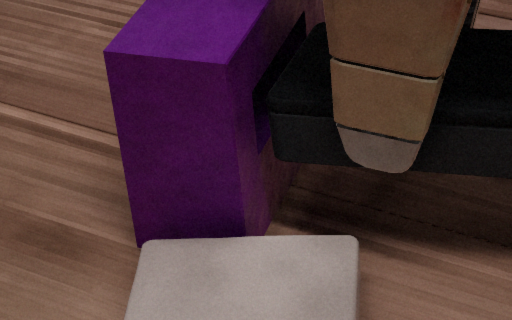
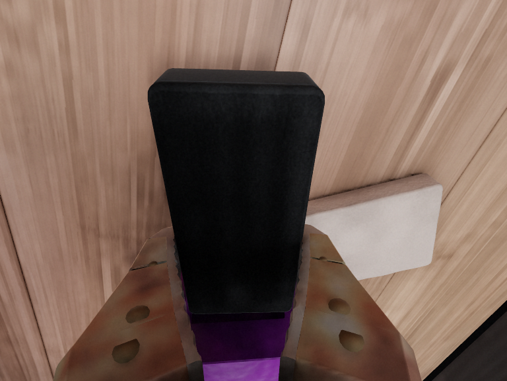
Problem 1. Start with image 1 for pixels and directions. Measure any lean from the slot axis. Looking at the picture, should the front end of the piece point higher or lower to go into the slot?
higher
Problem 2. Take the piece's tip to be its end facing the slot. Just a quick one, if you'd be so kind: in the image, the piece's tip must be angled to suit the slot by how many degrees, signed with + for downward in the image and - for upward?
-3°
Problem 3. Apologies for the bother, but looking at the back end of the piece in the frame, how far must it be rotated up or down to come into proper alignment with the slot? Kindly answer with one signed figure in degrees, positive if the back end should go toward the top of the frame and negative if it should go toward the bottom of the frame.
-3°
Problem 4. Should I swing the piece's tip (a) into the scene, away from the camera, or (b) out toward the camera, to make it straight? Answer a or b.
b
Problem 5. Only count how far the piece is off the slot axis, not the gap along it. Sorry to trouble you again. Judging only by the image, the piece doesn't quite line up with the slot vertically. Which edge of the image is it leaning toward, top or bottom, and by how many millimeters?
Bottom, 2 mm
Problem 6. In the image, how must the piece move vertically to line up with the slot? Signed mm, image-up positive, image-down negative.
+2 mm
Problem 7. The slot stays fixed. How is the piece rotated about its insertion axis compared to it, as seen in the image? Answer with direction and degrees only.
clockwise 2 degrees
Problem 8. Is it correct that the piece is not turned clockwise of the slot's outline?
No
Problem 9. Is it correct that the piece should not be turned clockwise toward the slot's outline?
Yes
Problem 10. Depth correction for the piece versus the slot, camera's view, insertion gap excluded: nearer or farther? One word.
farther
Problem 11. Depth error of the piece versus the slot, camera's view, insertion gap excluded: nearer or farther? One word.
nearer
